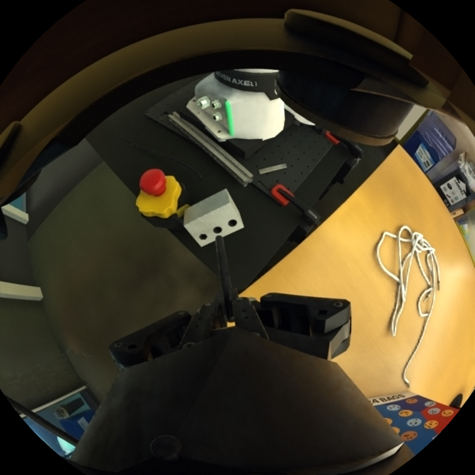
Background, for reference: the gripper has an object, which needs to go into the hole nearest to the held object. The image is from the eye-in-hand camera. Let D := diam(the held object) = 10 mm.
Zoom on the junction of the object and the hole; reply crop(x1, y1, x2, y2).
crop(130, 170, 230, 270)
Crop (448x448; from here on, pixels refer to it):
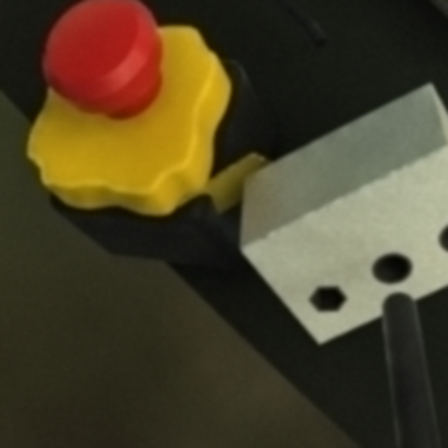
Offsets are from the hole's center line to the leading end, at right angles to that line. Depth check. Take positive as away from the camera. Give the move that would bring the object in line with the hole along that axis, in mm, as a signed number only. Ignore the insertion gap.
+3.8
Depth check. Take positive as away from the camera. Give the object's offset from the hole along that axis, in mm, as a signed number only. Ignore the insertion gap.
-3.8
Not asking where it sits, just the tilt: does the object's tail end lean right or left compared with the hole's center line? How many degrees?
left, 1 degree
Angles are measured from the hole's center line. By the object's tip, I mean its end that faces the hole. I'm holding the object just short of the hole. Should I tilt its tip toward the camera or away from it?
Toward the camera.
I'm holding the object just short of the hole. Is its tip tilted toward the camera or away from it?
Away from the camera.
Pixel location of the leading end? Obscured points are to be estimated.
[398, 301]
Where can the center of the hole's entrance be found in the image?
[392, 268]
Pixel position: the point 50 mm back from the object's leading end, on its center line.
[414, 417]
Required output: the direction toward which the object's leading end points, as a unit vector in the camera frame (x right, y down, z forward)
[-0.16, -0.57, 0.81]
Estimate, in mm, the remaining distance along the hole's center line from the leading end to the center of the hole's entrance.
19.9 mm
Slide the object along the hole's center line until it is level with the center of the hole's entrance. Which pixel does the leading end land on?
[391, 259]
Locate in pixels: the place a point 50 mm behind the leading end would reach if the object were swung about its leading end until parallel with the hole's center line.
[419, 433]
